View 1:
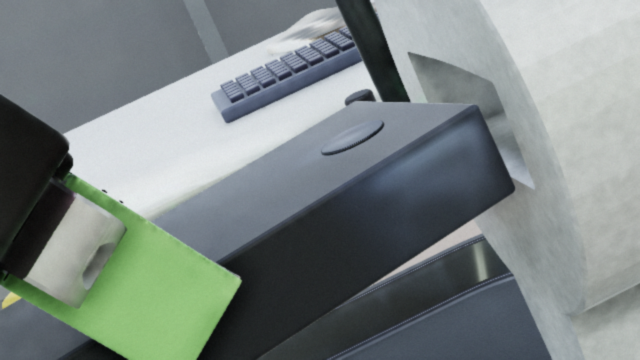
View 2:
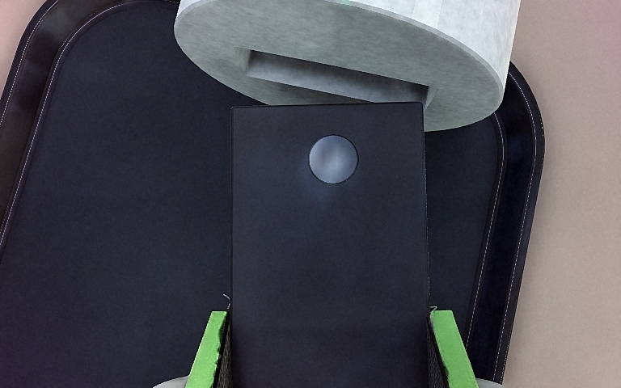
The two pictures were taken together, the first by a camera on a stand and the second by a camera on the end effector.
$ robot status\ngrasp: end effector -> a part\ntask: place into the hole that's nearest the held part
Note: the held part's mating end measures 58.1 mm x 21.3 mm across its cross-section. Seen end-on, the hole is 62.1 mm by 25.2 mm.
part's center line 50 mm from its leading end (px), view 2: (329, 269)
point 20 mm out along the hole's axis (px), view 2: (320, 141)
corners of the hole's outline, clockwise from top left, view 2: (232, 45), (440, 87), (423, 112), (245, 75)
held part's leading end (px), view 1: (430, 141)
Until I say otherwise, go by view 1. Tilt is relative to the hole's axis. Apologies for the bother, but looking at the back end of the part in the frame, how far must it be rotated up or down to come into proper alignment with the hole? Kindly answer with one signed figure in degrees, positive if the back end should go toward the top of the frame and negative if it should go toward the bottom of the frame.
+5°
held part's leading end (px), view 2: (326, 111)
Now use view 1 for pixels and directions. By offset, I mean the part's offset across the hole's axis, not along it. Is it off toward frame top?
No
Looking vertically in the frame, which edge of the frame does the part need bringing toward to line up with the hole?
The top edge
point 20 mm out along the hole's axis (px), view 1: (384, 151)
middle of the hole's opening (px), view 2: (334, 80)
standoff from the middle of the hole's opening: 9 mm
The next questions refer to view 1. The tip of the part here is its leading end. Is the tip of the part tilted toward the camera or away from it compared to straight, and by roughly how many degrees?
Away from the camera, 12°
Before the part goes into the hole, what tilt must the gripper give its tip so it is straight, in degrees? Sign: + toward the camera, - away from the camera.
+12°
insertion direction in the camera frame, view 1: [0.89, -0.43, 0.11]
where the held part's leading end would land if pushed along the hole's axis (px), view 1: (468, 123)
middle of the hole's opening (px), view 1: (464, 112)
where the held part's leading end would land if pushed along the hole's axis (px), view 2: (332, 83)
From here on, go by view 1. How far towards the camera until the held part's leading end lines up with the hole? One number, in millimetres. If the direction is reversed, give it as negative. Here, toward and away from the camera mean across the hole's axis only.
+1
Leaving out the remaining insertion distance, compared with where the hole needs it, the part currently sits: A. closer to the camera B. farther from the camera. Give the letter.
B
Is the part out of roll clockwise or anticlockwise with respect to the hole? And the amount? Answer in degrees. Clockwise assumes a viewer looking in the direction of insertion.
anticlockwise, 1°
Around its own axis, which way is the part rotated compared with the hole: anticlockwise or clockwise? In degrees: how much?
anticlockwise, 1°
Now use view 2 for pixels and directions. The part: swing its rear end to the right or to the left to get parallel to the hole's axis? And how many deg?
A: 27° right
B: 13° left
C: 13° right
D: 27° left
B
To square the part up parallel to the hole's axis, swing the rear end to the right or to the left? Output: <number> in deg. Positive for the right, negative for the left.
-13
